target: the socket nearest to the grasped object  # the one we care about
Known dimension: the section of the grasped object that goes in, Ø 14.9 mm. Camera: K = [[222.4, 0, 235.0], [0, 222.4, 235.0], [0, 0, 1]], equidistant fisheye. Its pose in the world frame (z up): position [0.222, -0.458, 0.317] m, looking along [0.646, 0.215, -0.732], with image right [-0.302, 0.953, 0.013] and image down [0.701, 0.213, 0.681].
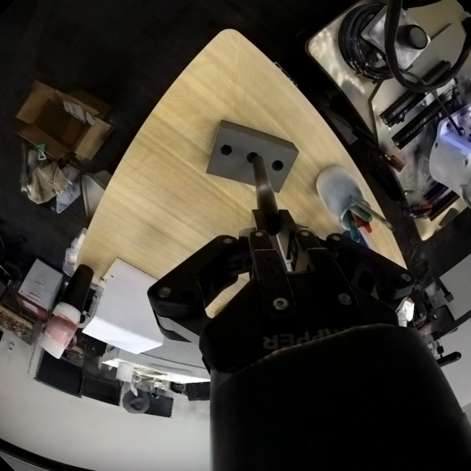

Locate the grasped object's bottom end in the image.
[258, 160]
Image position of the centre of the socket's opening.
[252, 157]
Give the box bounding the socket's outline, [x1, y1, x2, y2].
[246, 152, 258, 163]
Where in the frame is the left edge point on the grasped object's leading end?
[252, 161]
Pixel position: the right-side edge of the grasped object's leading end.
[263, 159]
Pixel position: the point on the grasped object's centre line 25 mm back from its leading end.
[259, 168]
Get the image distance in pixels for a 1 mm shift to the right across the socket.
0.7
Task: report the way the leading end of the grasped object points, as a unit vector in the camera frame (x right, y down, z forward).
[0.01, -0.65, 0.76]
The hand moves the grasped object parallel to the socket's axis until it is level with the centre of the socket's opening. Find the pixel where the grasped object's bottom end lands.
[256, 153]
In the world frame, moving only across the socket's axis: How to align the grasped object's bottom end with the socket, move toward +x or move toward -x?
+x
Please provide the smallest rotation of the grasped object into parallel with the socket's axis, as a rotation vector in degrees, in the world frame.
[-2, 2, 0]
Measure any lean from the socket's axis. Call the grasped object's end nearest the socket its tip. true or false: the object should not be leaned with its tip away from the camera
true
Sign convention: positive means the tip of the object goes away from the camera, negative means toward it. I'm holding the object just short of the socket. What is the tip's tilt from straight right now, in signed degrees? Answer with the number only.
2.4
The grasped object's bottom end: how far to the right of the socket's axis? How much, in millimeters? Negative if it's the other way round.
5.9
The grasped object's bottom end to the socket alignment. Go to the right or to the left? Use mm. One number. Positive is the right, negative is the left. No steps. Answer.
-5.9
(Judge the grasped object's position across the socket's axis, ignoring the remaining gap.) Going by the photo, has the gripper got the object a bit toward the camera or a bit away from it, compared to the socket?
A bit toward the camera, 4.3 mm.
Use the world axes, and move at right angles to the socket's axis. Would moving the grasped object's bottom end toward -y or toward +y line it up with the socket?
-y
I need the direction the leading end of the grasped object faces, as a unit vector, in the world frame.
[0.03, 0.03, -1.00]
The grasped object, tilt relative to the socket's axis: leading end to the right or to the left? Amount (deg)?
0.9 degrees right
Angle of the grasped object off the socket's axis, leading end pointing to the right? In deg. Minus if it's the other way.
0.9
